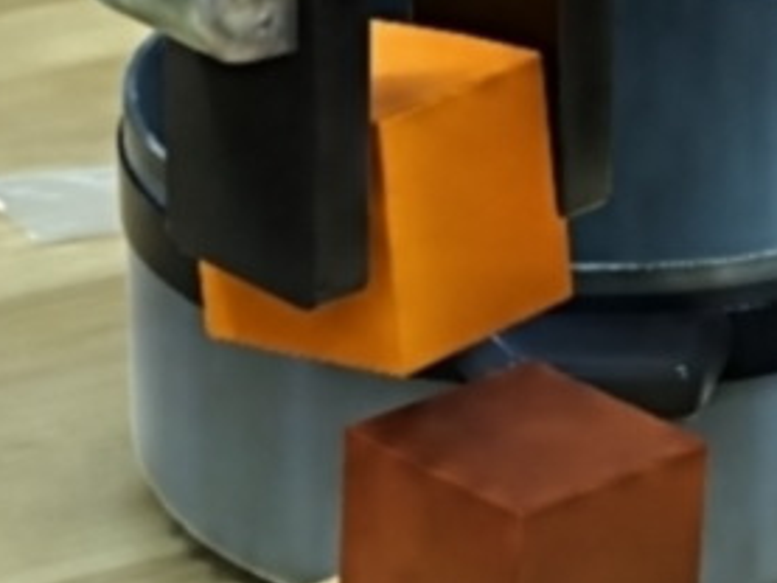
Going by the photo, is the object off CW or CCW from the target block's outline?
It's off 6° CCW.
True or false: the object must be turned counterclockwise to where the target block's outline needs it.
False
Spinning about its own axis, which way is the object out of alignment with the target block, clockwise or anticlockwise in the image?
It's out anticlockwise.
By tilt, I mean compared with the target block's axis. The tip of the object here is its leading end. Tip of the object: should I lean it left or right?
Left.
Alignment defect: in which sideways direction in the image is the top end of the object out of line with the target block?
Left
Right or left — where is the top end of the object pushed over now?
It is pushed over to the left.
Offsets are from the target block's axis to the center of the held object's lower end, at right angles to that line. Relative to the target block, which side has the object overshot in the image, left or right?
Left
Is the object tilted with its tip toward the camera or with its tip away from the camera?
It's tilted 5° with its tip toward the camera.
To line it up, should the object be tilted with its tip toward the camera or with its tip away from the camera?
Tilt it 5° with its tip away from the camera.
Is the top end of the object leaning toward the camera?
No
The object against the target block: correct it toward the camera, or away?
toward the camera
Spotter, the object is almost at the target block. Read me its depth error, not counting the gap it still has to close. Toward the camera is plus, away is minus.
-7.1 mm
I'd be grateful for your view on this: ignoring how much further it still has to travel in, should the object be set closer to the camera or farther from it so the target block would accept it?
closer
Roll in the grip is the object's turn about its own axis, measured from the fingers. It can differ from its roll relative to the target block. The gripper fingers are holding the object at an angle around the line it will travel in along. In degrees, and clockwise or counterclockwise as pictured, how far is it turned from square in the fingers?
7 degrees, counterclockwise
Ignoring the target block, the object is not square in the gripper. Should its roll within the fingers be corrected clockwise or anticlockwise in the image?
Clockwise
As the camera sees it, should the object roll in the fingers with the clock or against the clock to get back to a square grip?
with the clock
